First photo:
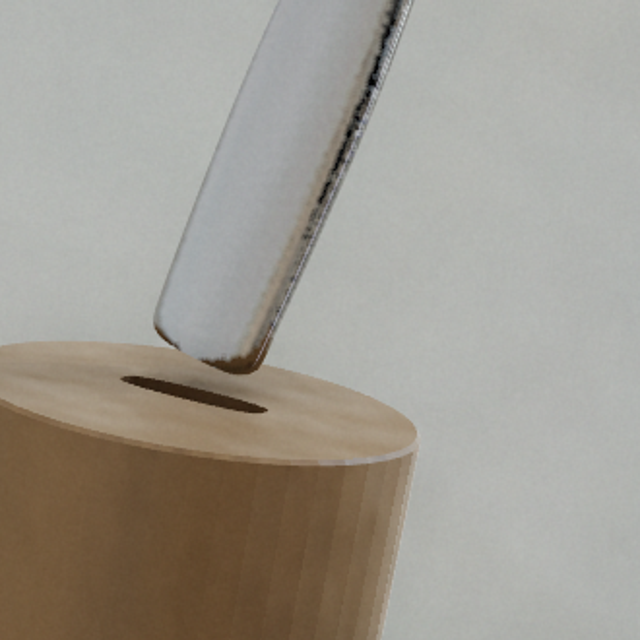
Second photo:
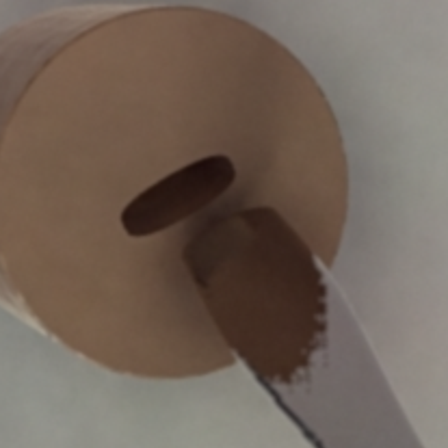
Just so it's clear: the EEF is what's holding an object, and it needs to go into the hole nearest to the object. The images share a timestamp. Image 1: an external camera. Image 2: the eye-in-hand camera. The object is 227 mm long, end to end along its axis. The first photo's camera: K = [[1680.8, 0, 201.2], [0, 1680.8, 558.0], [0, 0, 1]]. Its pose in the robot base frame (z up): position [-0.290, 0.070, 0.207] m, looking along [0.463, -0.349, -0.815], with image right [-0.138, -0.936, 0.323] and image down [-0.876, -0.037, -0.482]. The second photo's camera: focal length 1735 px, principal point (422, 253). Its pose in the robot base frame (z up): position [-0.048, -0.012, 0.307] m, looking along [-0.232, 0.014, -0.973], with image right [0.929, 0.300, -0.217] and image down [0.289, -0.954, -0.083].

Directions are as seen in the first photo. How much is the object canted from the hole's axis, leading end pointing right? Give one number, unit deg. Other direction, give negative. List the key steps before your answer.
Leading end at (199, 357)
30 mm back along its center line: (279, 161)
If it were straight, that would be at (231, 148)
The difference has a component of 49.2 px right
At about 7.12 px/mm, that's 49.2 / 7.12 = 6.9 mm
Its rear end leans asin(6.9 / 30) = 13° that way, so its leading end points left
=> -13

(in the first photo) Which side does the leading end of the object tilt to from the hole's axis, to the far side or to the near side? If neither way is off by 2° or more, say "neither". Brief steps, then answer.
If it were straight, the object would be seen about 79° from end-on
It's seen about 79° from end-on
Its rear end leans 79 - 79 = 0°
=> neither

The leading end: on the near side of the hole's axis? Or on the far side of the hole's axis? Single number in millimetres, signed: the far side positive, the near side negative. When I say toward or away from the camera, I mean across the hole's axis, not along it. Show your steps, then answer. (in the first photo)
The first photo: leading end at (199, 357), hole at (193, 394)
The second photo: leading end at (226, 231), hole at (179, 195)
Let g be the gap along the axis, d the offset away from the first photo's camera, and s the offset to the right in the first photo
s ≈ 0.1 mm
In the first photo it looks 5.4 mm out along the axis: 0.98 g + 0.21 d = 5.4
In the second photo it looks 9.6 mm out along the axis: 0.34 g + 0.88 d - 0.34 s = 9.6
Solving: g = 3.4 mm, d = 9.6 mm
=> 9.6
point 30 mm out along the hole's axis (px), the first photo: (226, 179)
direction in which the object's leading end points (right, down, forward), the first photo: [-0.37, 0.88, 0.29]
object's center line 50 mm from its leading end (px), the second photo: (296, 331)
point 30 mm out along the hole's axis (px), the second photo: (241, 214)
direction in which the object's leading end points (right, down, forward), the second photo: [-0.31, -0.31, 0.90]
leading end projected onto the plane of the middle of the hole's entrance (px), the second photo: (219, 229)
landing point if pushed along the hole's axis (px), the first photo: (196, 380)
